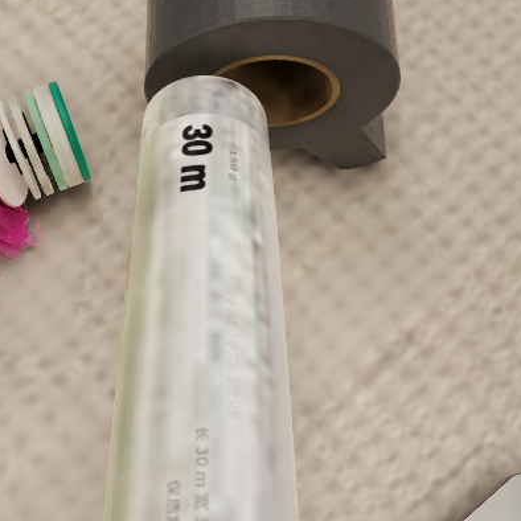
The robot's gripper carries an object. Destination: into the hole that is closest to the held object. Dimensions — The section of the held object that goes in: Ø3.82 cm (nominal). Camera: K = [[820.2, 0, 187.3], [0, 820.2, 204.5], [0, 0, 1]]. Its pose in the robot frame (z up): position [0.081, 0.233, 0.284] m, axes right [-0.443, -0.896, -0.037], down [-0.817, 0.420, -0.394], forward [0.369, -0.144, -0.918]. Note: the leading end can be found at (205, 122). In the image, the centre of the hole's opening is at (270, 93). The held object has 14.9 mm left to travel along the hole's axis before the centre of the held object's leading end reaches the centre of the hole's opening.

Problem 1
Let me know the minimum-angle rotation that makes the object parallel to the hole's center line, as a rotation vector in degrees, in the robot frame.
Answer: [-9, -18, 0]

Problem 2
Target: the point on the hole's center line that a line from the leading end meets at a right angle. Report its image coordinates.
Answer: (272, 135)

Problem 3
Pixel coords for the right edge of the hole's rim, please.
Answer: (332, 92)

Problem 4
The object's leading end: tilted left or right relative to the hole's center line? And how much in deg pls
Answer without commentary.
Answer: 1° left

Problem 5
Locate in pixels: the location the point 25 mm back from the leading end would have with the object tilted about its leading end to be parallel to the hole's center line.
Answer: (204, 198)

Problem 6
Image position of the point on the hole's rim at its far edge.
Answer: (269, 123)

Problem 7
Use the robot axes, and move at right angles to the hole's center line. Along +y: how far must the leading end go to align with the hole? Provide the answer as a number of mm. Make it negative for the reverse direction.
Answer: -18

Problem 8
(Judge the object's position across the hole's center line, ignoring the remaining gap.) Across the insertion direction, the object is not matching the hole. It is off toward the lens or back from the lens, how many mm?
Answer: Toward the lens, 10 mm.

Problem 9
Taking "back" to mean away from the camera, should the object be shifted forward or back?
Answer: back

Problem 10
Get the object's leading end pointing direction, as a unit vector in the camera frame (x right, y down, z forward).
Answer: [0.02, -0.73, 0.69]

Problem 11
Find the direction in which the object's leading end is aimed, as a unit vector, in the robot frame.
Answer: [0.84, -0.42, -0.35]

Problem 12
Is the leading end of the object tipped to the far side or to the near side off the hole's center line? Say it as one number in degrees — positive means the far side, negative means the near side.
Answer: +20

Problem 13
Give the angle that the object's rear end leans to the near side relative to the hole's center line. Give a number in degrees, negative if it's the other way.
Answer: +20
